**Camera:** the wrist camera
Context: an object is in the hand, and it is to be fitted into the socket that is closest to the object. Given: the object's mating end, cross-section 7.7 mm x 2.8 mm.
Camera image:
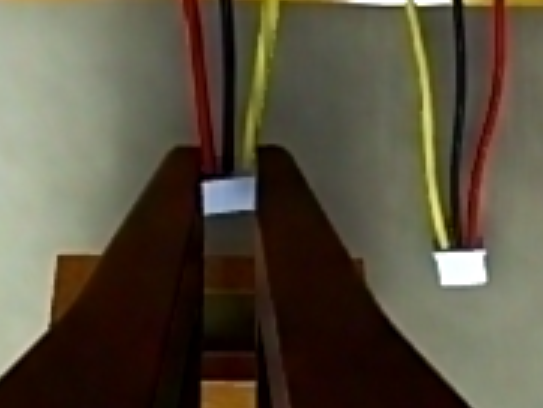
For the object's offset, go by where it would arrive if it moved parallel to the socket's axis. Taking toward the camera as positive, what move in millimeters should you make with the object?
4.8 mm

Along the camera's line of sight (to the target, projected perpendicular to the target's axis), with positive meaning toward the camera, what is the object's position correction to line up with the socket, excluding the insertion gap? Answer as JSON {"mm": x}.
{"mm": 4.8}

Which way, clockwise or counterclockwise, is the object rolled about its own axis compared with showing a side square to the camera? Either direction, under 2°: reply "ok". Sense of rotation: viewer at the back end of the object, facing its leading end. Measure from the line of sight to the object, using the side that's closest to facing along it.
Counterclockwise

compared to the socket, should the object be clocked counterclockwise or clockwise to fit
clockwise

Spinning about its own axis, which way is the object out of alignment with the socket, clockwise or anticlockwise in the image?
It's out anticlockwise.

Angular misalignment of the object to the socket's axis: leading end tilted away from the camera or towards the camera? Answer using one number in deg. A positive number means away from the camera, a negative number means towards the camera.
1

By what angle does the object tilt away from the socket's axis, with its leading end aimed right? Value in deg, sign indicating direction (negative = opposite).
1

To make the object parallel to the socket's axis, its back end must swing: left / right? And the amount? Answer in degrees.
Right, 1°

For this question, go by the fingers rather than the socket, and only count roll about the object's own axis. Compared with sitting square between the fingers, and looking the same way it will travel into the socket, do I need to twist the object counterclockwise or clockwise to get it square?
clockwise
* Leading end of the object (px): [226, 202]
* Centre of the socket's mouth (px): [219, 322]
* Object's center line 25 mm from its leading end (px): [231, 46]

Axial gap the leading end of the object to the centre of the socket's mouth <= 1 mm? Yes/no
No
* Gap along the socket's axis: 14.9 mm
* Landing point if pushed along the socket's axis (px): [221, 279]
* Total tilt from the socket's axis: 2°
